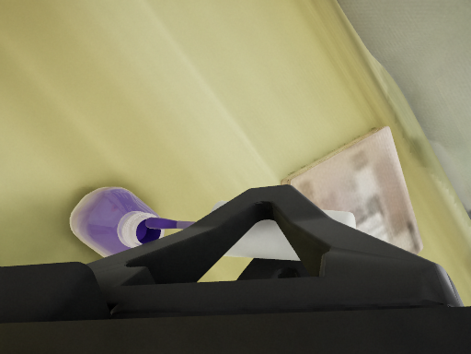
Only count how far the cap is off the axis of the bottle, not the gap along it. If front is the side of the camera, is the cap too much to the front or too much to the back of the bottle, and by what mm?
Too much to the front, 2 mm.

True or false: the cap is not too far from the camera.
True

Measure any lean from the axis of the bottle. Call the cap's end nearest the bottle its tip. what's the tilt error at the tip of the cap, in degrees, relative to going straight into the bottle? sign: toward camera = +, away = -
+31°

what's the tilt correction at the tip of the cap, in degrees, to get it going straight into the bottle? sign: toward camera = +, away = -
-31°

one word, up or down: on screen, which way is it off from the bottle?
up
